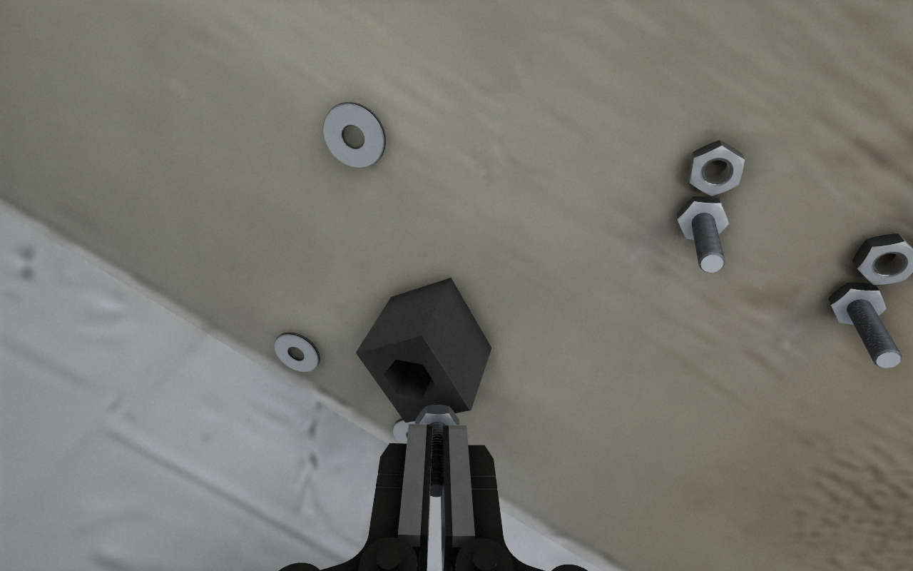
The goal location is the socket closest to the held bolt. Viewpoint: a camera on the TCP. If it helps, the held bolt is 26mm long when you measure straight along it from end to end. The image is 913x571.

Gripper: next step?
Tilt the held bolt's rear end 14 degrees left and 9 degrees farther from the camera, pivoting on its leading end. Move the held bolt 12.9 mm left. Then push it straight in.

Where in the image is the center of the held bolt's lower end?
(437, 418)

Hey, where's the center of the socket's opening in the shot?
(409, 379)

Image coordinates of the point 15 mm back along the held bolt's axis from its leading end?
(436, 457)

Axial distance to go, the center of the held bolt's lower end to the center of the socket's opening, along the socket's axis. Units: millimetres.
9.8 mm

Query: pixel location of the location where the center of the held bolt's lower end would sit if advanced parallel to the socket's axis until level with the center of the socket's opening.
(446, 396)

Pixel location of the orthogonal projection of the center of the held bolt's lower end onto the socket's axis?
(399, 401)
